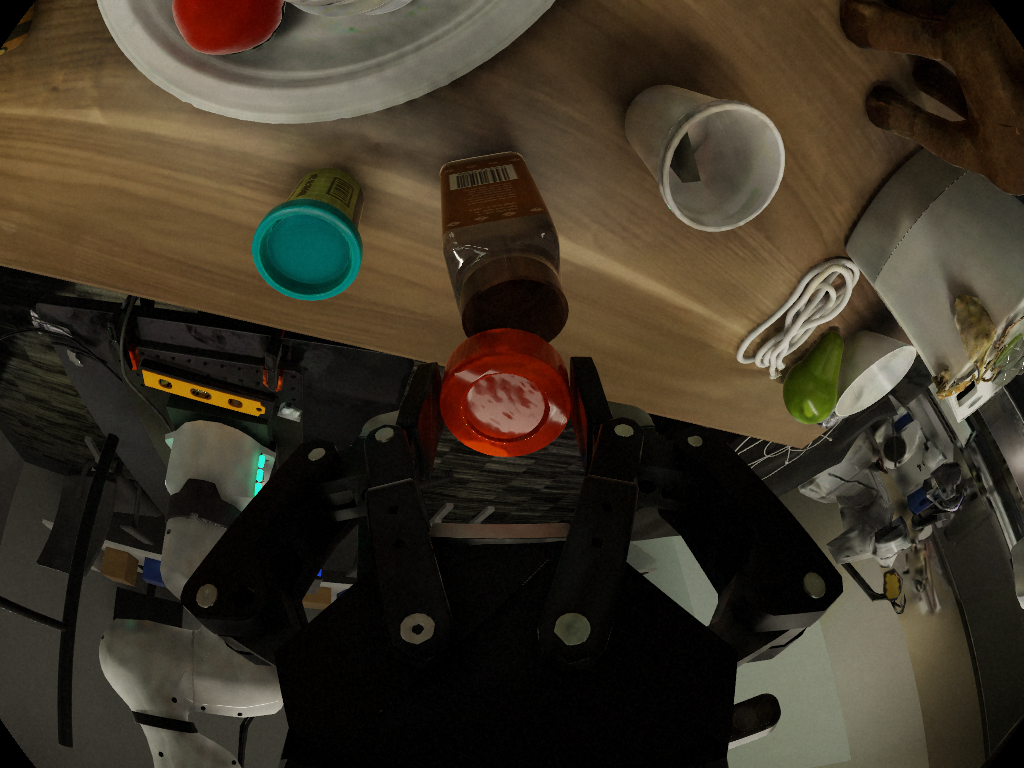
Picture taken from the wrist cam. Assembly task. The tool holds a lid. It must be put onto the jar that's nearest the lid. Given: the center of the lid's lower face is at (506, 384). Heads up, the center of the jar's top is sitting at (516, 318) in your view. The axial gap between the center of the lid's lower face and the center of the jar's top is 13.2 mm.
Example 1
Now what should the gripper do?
Tilt the lid's rear end 6° to the right and 20° further from the camera, pivoting on its leading end. Shift the lid 0.0079 m to the right and 0.0178 m nearer to the camera. Then push it straight on.
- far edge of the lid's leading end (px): (514, 432)
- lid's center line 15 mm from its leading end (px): (505, 409)
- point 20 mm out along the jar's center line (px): (526, 361)
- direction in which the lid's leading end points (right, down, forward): [0.01, -0.54, 0.84]
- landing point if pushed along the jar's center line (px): (501, 356)
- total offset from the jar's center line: 0.0195 m
